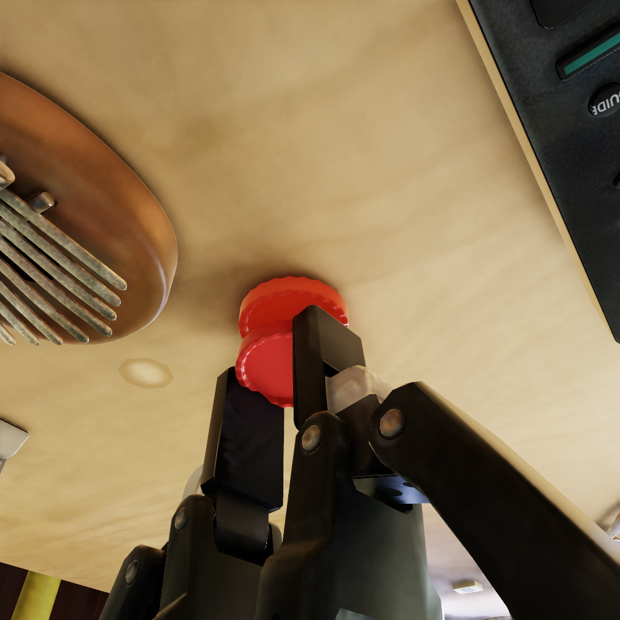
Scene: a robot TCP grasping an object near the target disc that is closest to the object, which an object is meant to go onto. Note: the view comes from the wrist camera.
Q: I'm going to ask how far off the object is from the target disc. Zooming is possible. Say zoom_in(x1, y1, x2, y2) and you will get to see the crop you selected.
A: zoom_in(230, 190, 430, 390)
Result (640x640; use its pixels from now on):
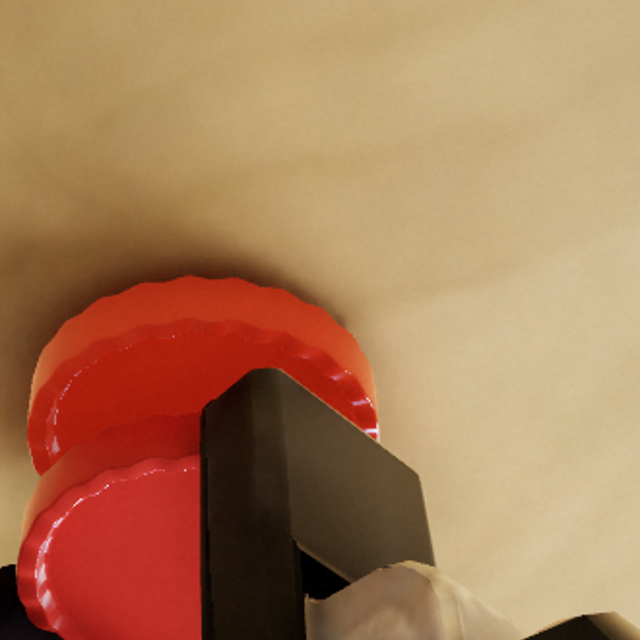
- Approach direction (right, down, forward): [-0.01, -0.73, 0.69]

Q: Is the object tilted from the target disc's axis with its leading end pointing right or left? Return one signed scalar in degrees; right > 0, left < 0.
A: 0
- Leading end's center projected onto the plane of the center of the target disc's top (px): [196, 503]

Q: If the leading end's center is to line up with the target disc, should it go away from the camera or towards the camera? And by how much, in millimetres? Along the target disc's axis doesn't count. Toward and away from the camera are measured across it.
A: Towards, 7.9 mm

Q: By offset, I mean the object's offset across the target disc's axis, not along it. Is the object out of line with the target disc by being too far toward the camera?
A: No
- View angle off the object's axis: 46 degrees
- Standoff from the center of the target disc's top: 4.1 mm
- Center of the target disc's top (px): [203, 448]

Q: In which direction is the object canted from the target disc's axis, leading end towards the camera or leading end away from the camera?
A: Away

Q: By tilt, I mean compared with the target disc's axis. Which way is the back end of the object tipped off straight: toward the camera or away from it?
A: The back end is tipped toward the camera.
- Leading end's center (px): [196, 538]
